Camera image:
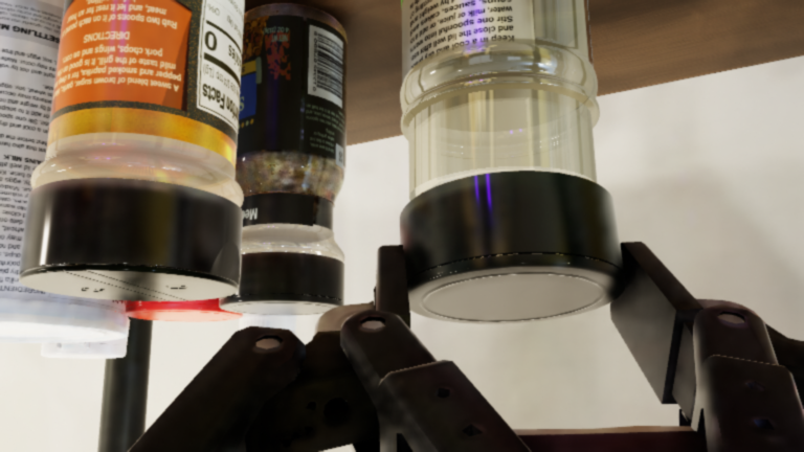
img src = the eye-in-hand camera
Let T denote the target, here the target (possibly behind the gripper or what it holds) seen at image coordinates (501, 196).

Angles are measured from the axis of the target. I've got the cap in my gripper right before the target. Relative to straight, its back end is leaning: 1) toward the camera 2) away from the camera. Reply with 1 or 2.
1
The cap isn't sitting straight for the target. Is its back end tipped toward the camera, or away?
Toward
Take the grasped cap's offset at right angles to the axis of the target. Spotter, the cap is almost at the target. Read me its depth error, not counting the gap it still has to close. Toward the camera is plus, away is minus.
+9.7 mm
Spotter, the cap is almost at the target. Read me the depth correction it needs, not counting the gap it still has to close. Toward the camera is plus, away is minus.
-9.7 mm
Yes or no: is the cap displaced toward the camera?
Yes
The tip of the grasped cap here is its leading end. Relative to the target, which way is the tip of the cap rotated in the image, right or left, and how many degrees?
Left, 2 degrees
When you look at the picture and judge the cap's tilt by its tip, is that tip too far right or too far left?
The tip is too far left.
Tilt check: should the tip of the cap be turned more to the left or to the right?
right
